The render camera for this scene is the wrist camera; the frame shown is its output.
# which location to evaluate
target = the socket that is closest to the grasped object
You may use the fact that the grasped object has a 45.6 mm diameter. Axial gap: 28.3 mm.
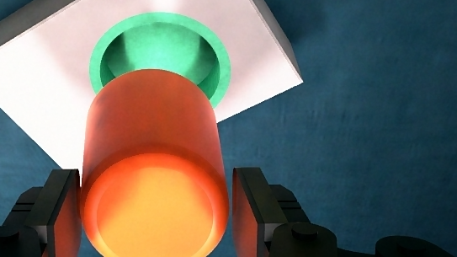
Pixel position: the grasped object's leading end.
(151, 129)

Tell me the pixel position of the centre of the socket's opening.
(159, 74)

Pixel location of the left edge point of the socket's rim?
(99, 72)

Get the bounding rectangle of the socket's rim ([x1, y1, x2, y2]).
[100, 22, 220, 120]

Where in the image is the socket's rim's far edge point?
(157, 120)

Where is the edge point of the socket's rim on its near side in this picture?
(161, 21)

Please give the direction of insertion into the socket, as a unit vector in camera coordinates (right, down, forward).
[0.03, -0.57, 0.82]

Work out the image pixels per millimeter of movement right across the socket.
2.6

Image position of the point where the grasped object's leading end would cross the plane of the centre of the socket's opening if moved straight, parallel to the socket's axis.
(153, 82)

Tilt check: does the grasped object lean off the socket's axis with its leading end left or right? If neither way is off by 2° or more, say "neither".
neither

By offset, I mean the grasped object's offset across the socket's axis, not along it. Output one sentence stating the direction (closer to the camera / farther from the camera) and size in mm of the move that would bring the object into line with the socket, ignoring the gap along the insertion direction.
Move it 4.0 mm closer to the camera.

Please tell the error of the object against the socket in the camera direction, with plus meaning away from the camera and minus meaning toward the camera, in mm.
+4.0 mm

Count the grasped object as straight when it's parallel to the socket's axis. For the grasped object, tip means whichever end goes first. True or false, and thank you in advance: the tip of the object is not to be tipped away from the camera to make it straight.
True

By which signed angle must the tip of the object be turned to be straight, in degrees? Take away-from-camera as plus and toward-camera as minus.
-15°
